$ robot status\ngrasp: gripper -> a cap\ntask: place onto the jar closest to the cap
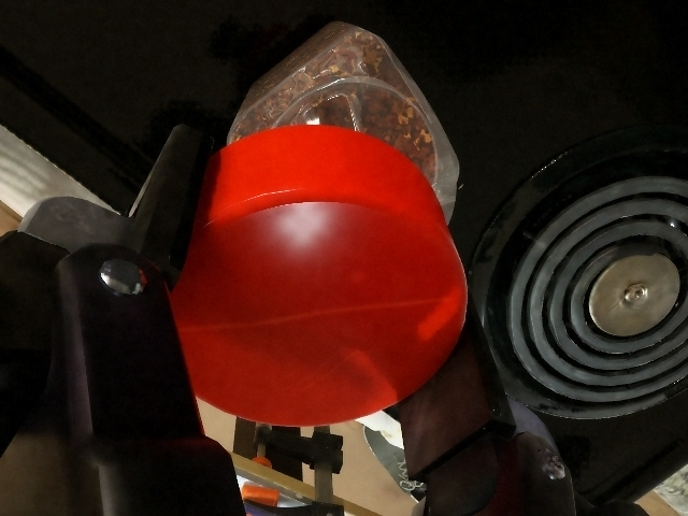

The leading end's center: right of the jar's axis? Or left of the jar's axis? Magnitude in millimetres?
15 mm left

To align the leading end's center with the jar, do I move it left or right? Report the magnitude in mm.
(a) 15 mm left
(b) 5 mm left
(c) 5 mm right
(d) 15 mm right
d

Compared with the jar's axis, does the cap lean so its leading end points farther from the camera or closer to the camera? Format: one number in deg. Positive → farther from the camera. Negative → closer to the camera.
-12

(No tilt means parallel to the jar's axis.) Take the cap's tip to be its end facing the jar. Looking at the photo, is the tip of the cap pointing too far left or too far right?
It's pointing too far right.

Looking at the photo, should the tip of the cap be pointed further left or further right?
It should be pointed further left.

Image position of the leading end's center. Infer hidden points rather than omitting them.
[307, 253]

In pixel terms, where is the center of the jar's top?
[359, 197]

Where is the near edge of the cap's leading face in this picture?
[267, 127]

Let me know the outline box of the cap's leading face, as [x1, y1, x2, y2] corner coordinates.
[164, 123, 443, 351]

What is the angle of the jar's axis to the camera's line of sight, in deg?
20

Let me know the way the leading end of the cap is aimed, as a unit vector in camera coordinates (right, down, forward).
[-0.10, -0.60, 0.80]

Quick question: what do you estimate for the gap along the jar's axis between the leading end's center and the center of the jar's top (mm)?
32

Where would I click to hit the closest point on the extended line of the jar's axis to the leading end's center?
[379, 246]

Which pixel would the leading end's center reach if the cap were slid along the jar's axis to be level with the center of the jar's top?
[301, 203]
